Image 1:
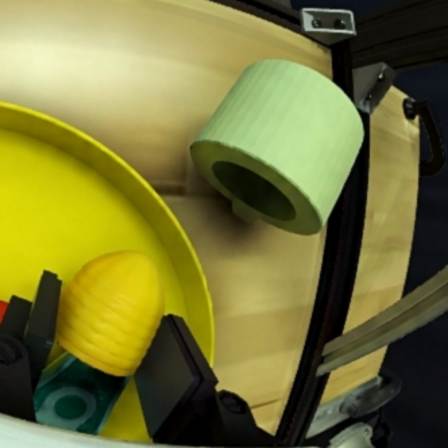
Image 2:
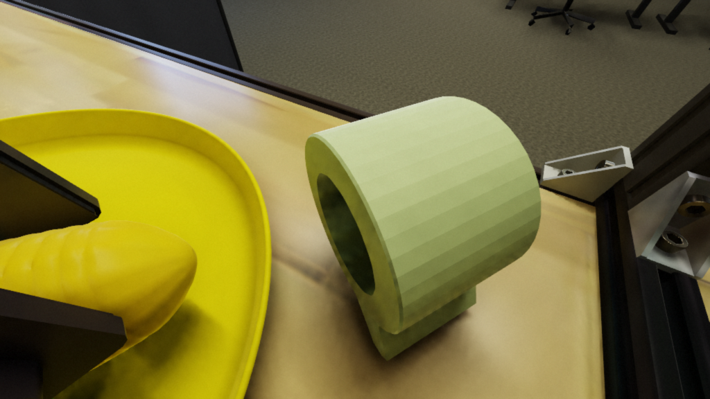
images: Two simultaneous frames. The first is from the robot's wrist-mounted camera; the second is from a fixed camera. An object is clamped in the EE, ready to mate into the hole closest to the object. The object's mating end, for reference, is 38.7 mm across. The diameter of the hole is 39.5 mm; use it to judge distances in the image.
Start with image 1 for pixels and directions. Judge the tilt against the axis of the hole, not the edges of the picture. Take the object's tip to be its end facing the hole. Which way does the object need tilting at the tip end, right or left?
Right
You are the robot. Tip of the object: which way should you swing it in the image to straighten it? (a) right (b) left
a
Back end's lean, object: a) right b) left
a
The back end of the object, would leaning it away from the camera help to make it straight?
Yes
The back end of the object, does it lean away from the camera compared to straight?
No
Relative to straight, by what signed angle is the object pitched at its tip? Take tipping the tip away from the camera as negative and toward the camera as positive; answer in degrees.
-3°
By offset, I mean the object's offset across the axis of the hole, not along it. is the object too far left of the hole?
yes
